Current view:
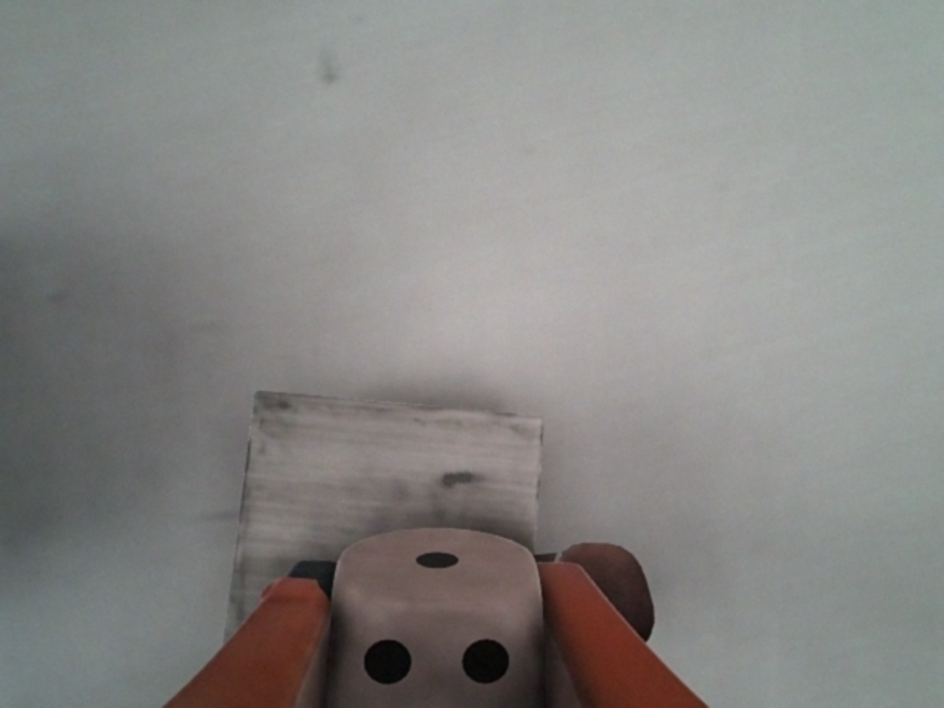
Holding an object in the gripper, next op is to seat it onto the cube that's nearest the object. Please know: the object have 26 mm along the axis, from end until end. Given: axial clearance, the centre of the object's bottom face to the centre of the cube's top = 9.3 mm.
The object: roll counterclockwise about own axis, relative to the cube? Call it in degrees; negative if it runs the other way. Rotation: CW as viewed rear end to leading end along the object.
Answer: 4.6

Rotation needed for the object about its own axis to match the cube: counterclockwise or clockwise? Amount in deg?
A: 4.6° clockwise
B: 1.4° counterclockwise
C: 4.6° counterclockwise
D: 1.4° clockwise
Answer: A

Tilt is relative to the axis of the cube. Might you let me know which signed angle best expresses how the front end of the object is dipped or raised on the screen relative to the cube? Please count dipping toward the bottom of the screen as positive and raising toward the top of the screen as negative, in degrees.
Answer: -16.3°

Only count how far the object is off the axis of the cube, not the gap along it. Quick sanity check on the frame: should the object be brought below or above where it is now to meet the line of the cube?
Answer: Above

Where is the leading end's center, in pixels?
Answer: [435, 611]

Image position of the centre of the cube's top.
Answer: [385, 550]

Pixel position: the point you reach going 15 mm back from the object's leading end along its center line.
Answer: [436, 661]

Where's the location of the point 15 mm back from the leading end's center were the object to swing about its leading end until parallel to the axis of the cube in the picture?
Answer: [435, 628]

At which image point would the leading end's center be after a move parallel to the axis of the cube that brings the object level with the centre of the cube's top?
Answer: [436, 602]

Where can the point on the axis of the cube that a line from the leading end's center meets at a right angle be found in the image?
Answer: [381, 555]
